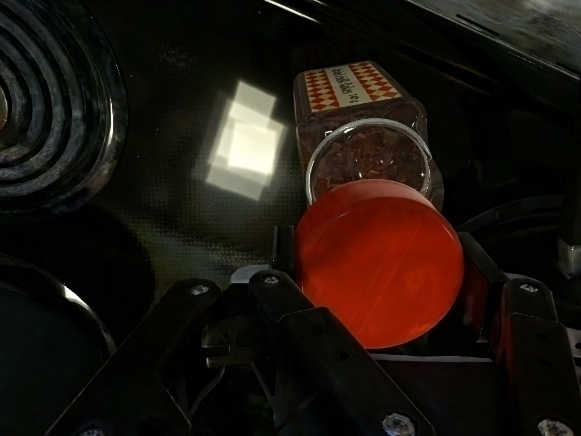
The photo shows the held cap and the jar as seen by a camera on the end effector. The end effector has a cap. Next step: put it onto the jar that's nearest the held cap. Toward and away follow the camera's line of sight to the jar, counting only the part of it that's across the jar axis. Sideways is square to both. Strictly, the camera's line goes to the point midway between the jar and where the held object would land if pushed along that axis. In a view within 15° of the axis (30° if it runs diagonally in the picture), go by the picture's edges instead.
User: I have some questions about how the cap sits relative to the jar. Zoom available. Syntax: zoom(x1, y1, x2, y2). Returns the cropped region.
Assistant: zoom(200, 70, 530, 400)
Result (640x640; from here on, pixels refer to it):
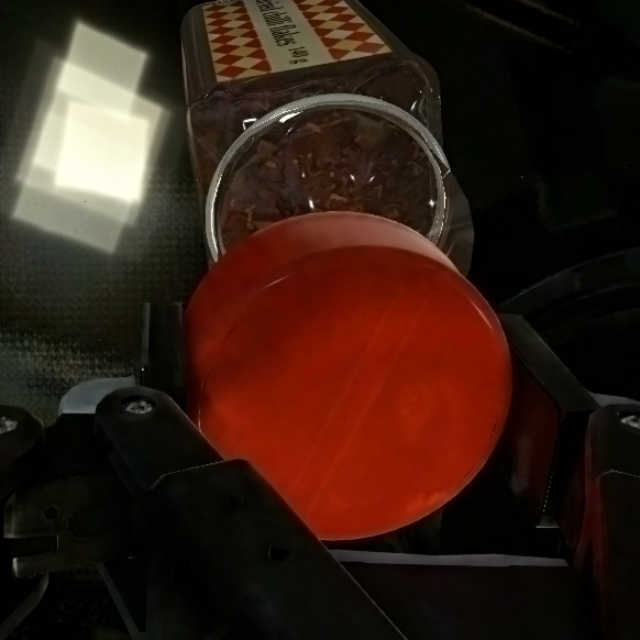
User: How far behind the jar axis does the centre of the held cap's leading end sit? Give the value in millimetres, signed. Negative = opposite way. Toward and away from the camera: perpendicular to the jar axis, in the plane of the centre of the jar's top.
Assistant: 10
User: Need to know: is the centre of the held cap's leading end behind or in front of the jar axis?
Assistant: behind
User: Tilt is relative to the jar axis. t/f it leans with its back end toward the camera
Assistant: true
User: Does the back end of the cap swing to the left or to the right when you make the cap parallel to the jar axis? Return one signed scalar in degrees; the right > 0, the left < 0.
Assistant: -5
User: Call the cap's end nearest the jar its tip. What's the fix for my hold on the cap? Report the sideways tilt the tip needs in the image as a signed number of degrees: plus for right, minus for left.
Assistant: 5°
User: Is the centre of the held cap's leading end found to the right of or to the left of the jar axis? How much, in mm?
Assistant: left, 10 mm
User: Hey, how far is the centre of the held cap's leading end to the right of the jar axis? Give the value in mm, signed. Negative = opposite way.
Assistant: -10
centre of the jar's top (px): (346, 256)
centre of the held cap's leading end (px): (325, 352)
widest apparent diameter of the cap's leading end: 302 px
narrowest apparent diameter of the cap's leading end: 263 px
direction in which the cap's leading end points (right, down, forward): [-0.05, -0.35, 0.93]
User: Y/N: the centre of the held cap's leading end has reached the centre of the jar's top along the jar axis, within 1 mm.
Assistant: no
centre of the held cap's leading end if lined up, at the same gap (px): (361, 294)
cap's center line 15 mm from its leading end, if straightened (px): (338, 397)
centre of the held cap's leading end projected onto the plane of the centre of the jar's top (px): (313, 311)
